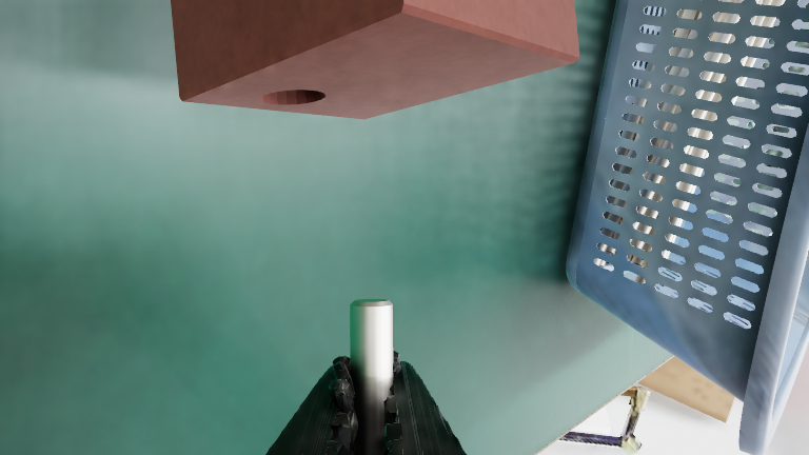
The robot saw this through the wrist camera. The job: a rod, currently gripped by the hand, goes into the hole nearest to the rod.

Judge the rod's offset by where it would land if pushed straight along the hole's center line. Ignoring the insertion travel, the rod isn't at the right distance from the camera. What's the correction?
Bring it closer to the camera.
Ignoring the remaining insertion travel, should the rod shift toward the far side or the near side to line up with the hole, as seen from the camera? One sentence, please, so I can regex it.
It should shift toward the near side.
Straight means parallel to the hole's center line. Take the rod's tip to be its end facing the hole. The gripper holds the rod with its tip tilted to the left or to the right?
The tip is tilted to the right.
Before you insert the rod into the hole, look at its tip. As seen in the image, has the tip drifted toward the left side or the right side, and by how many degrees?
The right side, 5 degrees
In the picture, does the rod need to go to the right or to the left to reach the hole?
It needs to go to the left.
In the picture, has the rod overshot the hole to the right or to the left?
It has overshot to the right.
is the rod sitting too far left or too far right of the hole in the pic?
too far right
